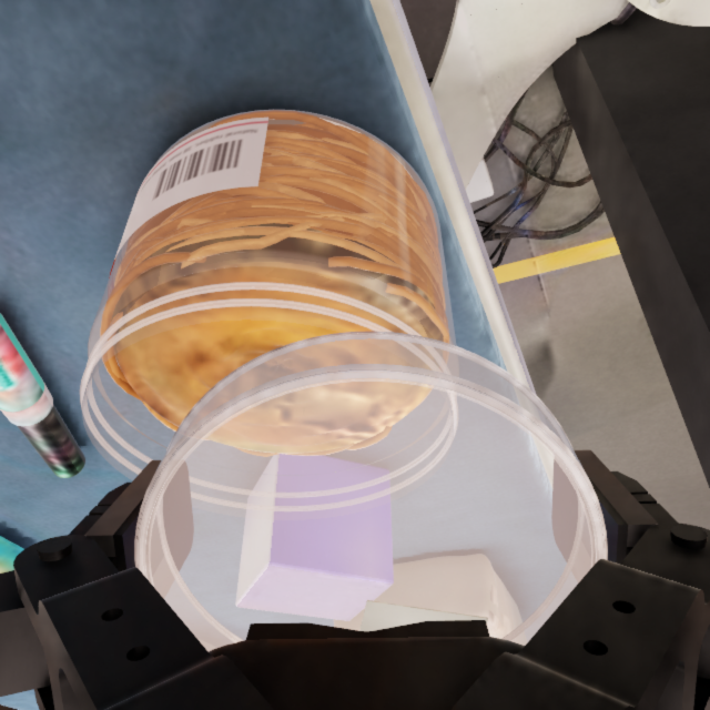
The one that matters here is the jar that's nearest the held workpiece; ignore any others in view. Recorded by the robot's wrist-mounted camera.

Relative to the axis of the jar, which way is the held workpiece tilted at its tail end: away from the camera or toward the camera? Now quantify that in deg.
toward, 27°
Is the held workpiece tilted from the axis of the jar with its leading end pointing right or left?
right
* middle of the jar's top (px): [272, 430]
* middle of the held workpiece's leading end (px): [369, 527]
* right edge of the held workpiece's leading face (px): [580, 539]
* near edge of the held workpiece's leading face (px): [390, 330]
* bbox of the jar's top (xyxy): [78, 300, 458, 512]
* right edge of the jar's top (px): [457, 436]
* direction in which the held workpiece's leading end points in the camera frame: [0.02, -0.40, 0.92]
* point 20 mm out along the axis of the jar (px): [264, 516]
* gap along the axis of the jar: 22.2 mm
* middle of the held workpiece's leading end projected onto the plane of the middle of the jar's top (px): [367, 431]
